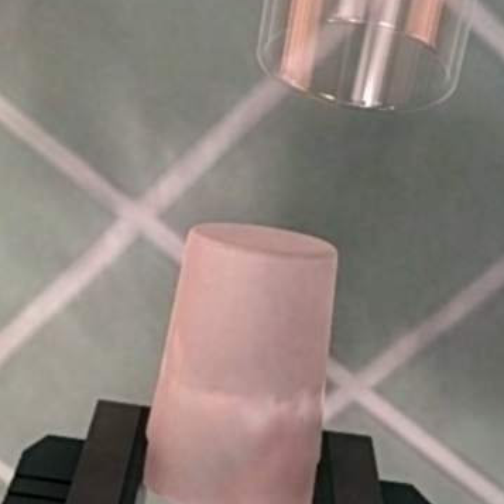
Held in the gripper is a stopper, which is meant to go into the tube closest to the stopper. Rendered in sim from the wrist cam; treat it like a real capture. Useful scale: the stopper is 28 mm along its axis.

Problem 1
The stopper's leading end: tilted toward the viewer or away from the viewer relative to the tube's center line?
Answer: Away
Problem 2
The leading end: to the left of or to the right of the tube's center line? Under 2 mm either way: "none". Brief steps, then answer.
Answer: Leading end at [264, 236], tube at [356, 65]
Gap along the axis ≈ 19.9 mm
Pushed straight in, it lands at [291, 66]
Its miss has a component of 63.7 px to the left
Scale that way ≈ 10.22 px/mm
Offset = 63.7 / 10.22 = 6.2 mm
Answer: Left
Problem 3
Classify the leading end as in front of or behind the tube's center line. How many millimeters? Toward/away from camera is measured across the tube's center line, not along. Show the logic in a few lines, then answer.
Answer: Leading end at [264, 236], tube at [356, 65]
Gap along the axis ≈ 19.9 mm
Pushed straight in, it lands at [291, 66]
Its miss has a component of 11.3 px toward the viewer
Scale that way ≈ 4.47 px/mm
Offset = 11.3 / 4.47 = 2.5 mm
Answer: In front, 2.5 mm
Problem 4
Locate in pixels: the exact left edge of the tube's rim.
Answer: [265, 51]
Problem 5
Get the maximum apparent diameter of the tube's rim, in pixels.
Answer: 185 px
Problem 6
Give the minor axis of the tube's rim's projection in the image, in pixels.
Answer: 80 px
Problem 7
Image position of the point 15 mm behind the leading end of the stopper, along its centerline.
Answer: [243, 373]
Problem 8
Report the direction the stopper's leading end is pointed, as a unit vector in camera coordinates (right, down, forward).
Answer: [0.13, -0.97, -0.21]
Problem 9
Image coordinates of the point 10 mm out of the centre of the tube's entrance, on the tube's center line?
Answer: [339, 153]
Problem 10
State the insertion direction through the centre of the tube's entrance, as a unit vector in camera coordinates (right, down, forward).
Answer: [0.09, -0.81, -0.58]
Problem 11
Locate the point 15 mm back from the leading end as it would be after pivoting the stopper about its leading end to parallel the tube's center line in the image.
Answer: [245, 349]
